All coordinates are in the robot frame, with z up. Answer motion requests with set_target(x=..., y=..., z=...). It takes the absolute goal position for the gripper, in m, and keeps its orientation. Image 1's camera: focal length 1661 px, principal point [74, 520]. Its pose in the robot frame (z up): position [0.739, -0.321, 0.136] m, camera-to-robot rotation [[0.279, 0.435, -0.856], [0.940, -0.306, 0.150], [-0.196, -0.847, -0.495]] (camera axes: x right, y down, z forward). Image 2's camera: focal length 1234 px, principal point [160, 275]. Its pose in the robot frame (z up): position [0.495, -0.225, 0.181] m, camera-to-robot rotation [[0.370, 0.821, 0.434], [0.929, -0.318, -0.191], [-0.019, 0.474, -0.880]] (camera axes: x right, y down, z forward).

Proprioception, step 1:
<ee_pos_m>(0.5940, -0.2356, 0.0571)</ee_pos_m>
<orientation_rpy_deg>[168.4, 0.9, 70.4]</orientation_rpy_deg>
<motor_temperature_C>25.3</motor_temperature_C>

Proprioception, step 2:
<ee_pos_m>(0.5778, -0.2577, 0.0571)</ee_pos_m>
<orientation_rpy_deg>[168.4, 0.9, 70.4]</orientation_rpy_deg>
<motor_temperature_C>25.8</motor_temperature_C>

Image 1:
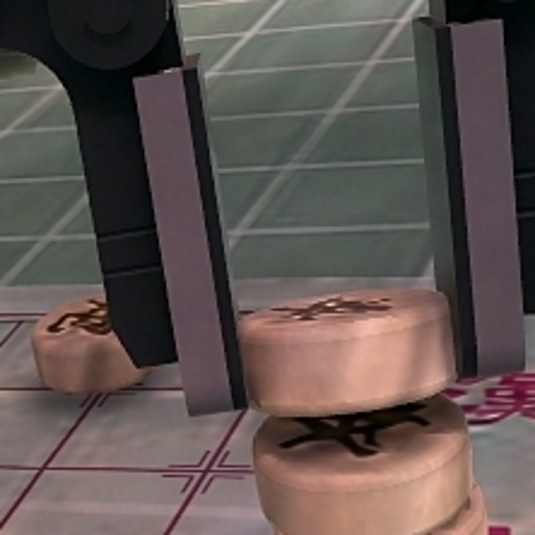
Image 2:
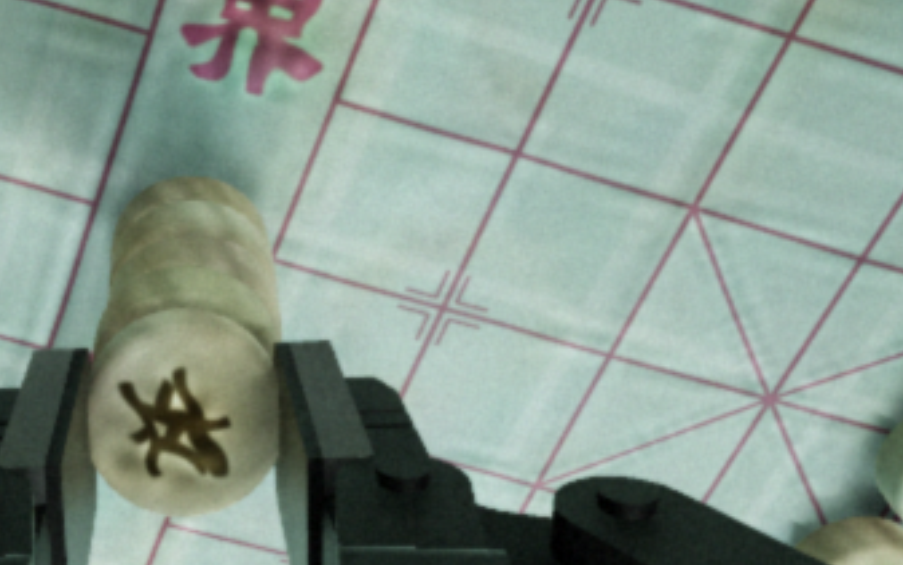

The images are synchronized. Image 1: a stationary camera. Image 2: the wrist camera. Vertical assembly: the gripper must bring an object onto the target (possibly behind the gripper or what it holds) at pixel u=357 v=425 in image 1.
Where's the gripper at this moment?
(0.5778, -0.2577, 0.0571)
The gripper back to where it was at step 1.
set_target(x=0.5940, y=-0.2356, z=0.0571)
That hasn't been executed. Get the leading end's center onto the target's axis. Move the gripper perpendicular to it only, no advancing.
set_target(x=0.5777, y=-0.2574, z=0.0571)
